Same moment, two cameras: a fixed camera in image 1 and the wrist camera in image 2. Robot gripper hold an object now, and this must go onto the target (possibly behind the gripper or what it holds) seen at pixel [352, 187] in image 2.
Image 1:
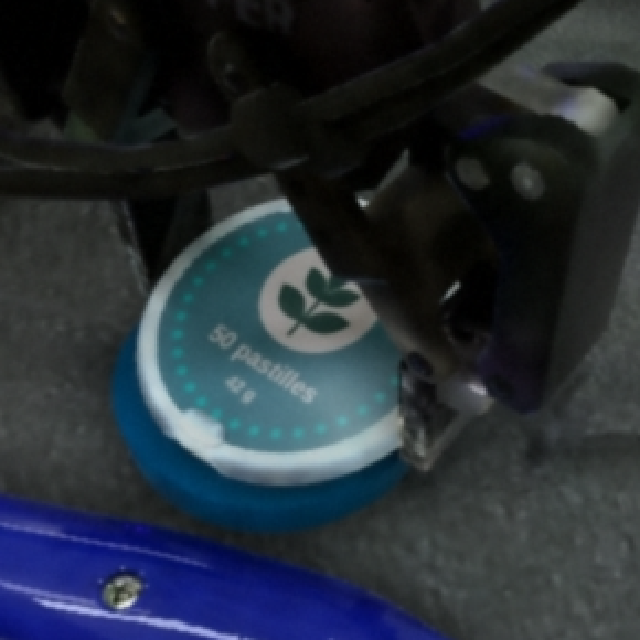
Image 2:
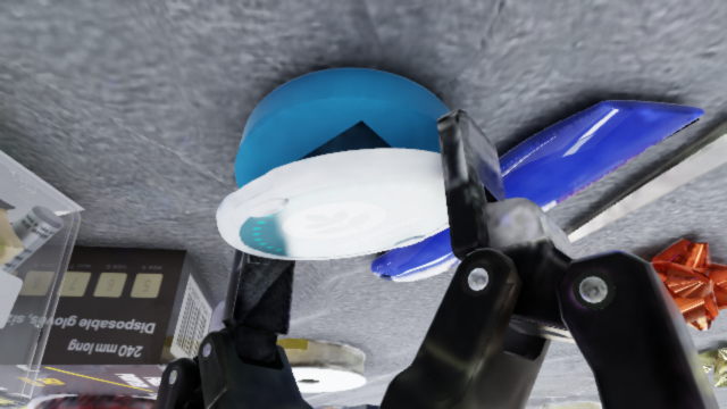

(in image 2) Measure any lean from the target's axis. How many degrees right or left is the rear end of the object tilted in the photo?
9° right.
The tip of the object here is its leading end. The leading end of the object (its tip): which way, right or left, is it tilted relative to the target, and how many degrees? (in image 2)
Left, 9°
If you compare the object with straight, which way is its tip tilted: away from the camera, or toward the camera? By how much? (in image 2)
Toward the camera, 14 degrees
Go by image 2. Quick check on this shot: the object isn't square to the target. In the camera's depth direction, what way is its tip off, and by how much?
Toward the camera, 14°
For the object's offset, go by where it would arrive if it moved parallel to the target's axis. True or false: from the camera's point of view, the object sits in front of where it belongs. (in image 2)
True
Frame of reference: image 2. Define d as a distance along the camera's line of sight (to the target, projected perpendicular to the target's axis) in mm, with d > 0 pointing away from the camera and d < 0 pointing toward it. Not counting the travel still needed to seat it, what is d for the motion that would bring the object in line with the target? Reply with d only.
6.1
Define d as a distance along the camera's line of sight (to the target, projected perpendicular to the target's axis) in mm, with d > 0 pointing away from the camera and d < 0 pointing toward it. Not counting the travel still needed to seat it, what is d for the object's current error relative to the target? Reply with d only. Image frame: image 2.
-6.1
